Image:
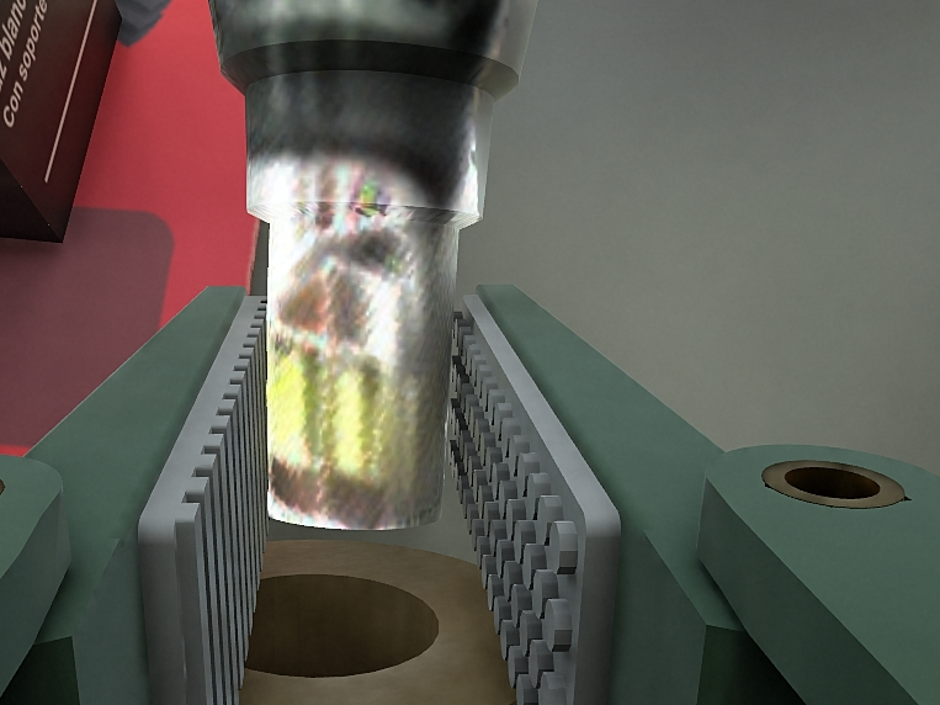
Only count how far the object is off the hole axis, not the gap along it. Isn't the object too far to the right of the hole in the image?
Yes
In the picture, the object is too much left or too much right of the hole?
Too much right
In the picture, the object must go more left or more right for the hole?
More left
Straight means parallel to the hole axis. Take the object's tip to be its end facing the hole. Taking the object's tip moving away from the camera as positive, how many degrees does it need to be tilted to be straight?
8°
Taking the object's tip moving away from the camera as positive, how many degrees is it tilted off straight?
-8°
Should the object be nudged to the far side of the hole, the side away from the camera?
No
